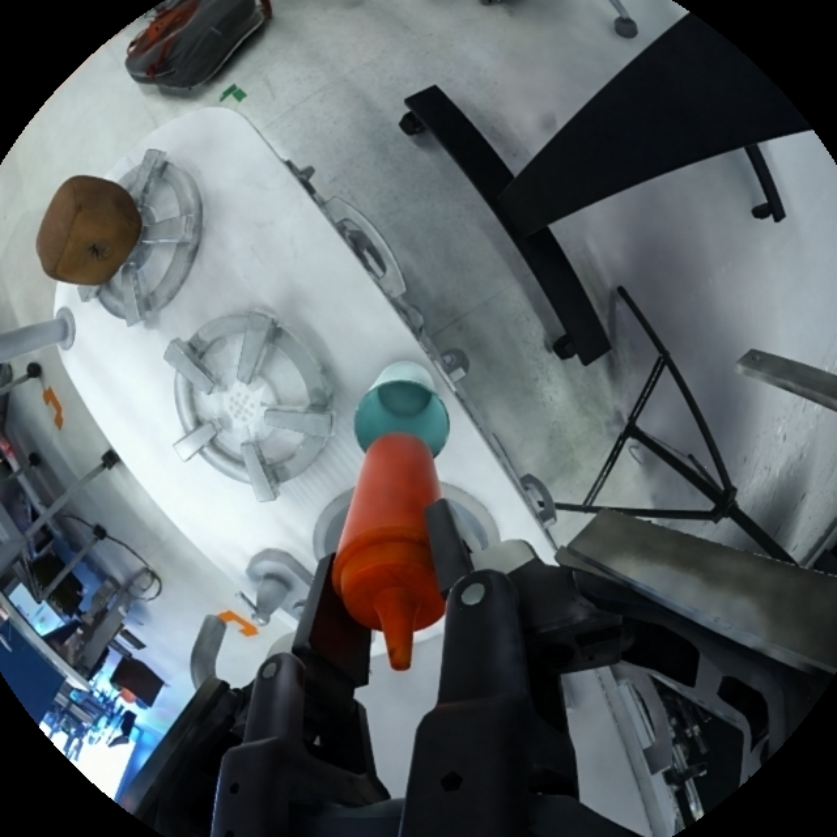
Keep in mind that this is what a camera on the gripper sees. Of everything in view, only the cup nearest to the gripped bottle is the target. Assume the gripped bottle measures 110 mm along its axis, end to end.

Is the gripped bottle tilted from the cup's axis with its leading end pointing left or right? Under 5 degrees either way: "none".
none

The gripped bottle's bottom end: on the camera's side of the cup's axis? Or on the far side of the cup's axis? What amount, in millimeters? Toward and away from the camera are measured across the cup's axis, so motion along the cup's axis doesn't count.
far side, 17.0 mm

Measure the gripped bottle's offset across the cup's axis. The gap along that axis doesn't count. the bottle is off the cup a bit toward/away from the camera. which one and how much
away, 17.0 mm

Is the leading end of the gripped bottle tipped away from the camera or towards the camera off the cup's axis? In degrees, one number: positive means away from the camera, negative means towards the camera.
6

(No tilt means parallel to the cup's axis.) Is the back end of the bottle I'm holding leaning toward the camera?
Yes.
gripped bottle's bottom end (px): [398, 464]
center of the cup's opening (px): [401, 427]
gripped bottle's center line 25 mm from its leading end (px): [398, 487]
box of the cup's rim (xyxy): [355, 382, 447, 468]
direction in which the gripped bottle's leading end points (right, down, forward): [-0.05, -0.25, 0.97]
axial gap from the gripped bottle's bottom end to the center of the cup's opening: 6.1 mm
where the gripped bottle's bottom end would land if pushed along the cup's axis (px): [399, 459]
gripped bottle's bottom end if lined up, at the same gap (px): [400, 432]
